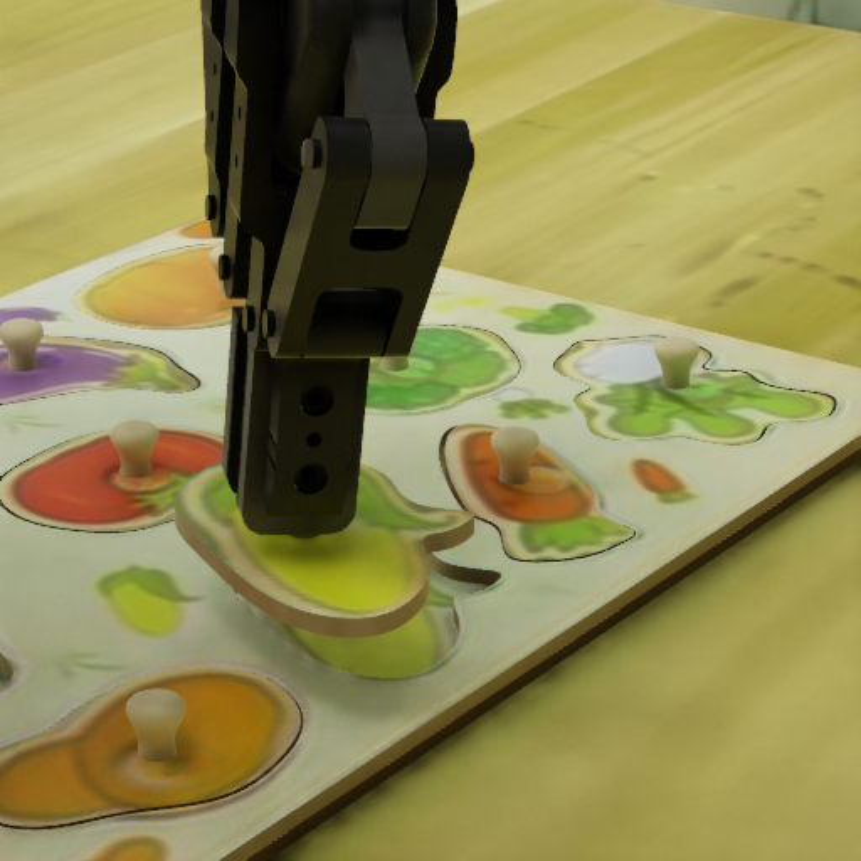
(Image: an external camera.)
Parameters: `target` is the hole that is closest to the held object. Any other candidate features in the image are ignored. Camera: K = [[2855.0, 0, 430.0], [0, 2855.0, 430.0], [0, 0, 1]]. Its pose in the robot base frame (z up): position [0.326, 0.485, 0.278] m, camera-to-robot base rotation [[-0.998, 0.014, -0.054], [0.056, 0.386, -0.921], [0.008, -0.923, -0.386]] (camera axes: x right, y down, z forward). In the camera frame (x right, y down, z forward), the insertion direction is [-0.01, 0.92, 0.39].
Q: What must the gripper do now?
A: Move the held object 7 mm right and 23 mm away from the camera. Then guide it straight in.
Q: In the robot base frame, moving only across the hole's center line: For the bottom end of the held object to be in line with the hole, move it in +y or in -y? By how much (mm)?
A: 23 mm -y
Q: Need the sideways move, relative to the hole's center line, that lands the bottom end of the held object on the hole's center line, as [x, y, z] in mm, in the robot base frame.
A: [-7.1, -22.9, 0.0]
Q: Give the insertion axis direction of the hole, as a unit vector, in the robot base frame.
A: [0.00, 0.00, -1.00]
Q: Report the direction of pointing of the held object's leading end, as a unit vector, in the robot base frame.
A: [-0.02, 0.01, -1.00]
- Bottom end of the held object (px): [316, 543]
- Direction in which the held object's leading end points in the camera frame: [0.01, 0.92, 0.38]
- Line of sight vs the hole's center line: 64°
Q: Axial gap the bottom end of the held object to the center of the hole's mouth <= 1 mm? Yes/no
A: No
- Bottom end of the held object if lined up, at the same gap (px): [349, 495]
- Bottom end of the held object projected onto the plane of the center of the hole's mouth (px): [317, 633]
